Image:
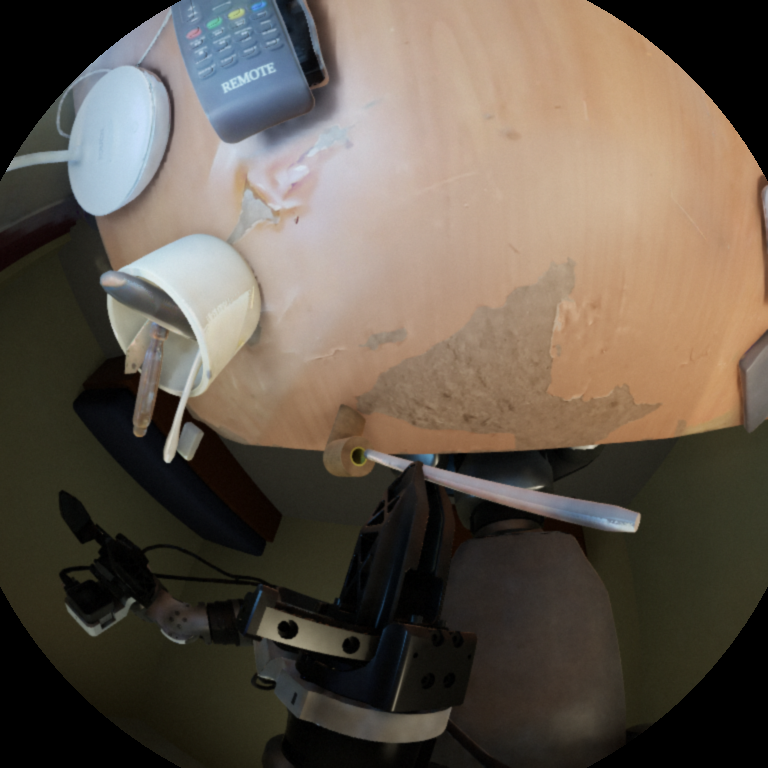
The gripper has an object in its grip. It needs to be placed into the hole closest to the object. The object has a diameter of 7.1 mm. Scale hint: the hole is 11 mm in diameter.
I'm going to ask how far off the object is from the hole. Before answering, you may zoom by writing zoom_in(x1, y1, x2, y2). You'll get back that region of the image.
zoom_in(320, 420, 420, 520)
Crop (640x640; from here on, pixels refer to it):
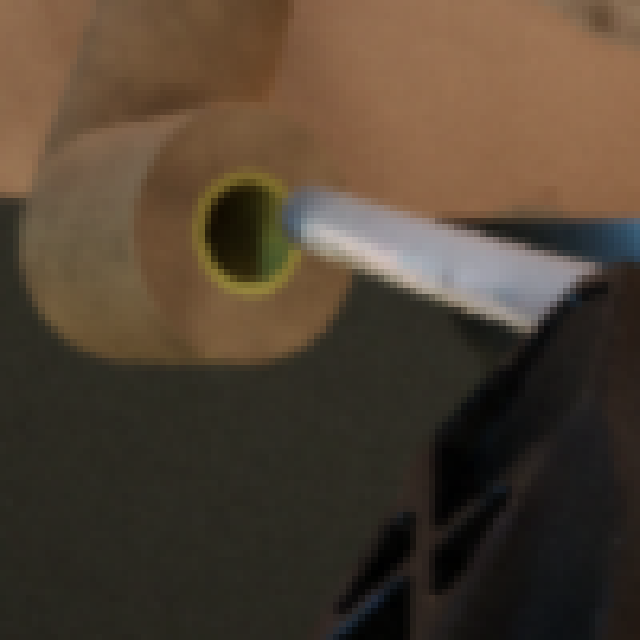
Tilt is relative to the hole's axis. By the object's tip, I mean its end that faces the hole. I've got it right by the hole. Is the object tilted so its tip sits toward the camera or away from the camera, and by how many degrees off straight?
Tip away from the camera, 11°
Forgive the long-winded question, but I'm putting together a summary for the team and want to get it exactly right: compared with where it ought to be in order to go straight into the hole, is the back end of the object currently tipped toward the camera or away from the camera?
Toward
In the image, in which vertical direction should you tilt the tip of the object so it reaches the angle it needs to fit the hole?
Down
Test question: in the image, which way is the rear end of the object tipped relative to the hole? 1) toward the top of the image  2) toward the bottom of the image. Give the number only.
2
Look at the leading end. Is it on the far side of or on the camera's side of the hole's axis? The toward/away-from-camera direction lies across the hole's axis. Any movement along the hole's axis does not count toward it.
far side
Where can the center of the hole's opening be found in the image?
(249, 233)
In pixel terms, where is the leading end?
(310, 217)
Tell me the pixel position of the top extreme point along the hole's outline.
(244, 181)
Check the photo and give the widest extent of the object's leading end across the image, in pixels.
66 px
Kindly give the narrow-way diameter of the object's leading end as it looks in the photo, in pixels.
61 px
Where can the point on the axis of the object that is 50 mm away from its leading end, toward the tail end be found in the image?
(529, 289)
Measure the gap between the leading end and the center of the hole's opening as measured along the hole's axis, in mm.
2.6 mm
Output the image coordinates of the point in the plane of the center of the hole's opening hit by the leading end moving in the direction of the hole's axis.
(297, 218)
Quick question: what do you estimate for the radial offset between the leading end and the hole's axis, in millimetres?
6.3 mm
